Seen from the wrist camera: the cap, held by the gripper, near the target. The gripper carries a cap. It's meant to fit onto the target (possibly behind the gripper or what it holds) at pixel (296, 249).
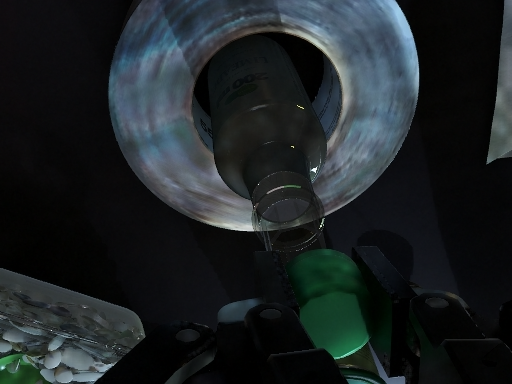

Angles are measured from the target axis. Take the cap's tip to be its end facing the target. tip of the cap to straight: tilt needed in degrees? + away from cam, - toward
-5°
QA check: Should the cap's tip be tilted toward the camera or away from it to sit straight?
The tip should be tilted 5° toward the camera.
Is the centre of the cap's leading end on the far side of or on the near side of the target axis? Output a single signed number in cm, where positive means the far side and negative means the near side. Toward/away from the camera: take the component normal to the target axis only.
-0.16
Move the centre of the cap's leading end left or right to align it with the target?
Left
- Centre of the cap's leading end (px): [318, 284]
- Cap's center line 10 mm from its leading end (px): [325, 305]
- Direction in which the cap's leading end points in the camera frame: [-0.11, -0.45, 0.89]
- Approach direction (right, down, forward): [-0.10, -0.53, 0.84]
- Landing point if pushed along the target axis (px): [306, 242]
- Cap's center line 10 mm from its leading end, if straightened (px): [325, 308]
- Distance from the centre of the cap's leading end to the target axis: 0.39 cm
